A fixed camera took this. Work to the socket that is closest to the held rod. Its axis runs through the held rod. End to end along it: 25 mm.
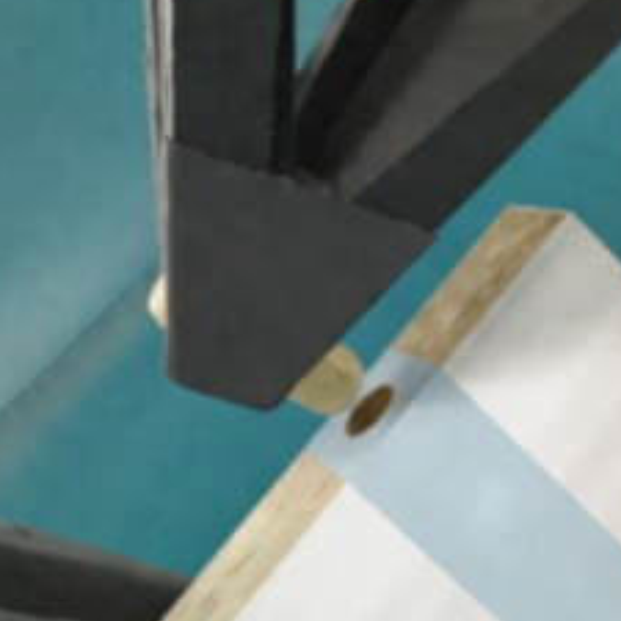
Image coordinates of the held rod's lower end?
[345, 388]
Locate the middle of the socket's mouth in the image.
[369, 410]
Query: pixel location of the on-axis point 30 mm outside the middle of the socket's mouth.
[184, 250]
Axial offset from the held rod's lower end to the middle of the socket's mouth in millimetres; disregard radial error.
6.8 mm
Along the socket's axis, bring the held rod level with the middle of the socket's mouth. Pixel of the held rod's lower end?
[387, 425]
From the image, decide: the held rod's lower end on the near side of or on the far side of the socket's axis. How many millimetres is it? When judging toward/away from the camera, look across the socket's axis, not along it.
Near side, 6.7 mm
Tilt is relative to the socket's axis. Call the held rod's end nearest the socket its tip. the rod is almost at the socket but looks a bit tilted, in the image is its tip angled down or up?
its tip is angled up.
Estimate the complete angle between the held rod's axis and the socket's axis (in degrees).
12°
